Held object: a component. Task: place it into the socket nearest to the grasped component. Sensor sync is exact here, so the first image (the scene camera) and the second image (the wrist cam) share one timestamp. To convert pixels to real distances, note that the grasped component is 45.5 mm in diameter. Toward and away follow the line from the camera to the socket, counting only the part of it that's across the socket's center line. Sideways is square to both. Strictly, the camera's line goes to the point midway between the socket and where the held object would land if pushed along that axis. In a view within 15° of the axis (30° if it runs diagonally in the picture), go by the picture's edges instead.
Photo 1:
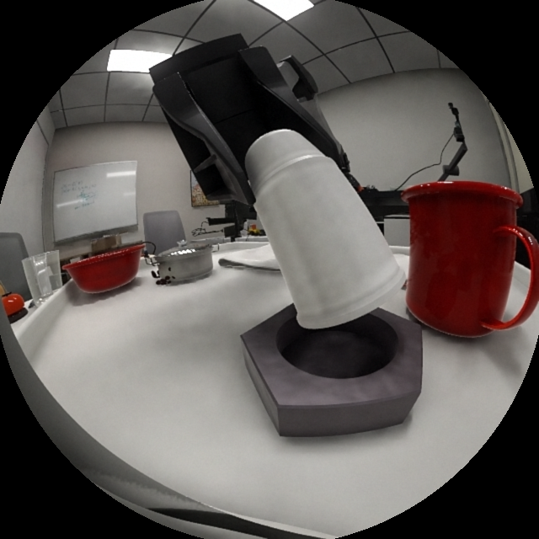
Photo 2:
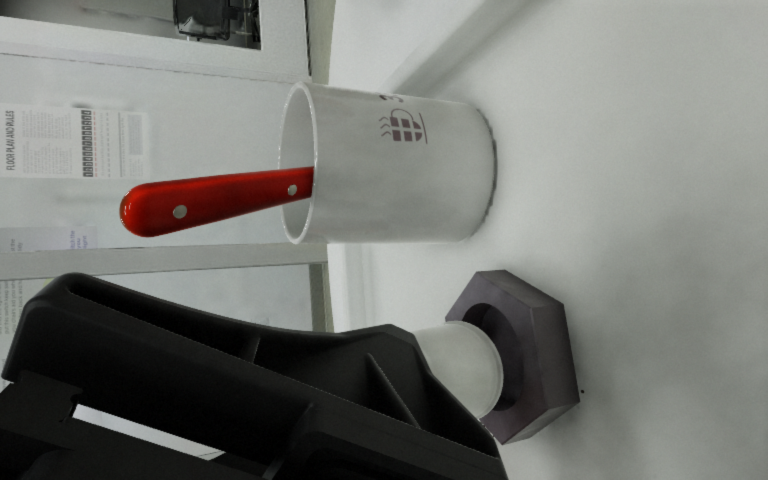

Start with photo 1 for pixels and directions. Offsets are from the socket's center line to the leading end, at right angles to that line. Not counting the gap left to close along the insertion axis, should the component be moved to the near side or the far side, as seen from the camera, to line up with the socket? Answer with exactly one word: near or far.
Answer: near
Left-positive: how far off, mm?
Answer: -4.3 mm
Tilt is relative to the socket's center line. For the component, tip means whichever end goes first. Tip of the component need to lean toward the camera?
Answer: No
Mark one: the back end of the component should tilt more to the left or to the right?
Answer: right
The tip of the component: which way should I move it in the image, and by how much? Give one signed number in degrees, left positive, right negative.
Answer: 26°
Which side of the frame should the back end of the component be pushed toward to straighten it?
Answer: Right
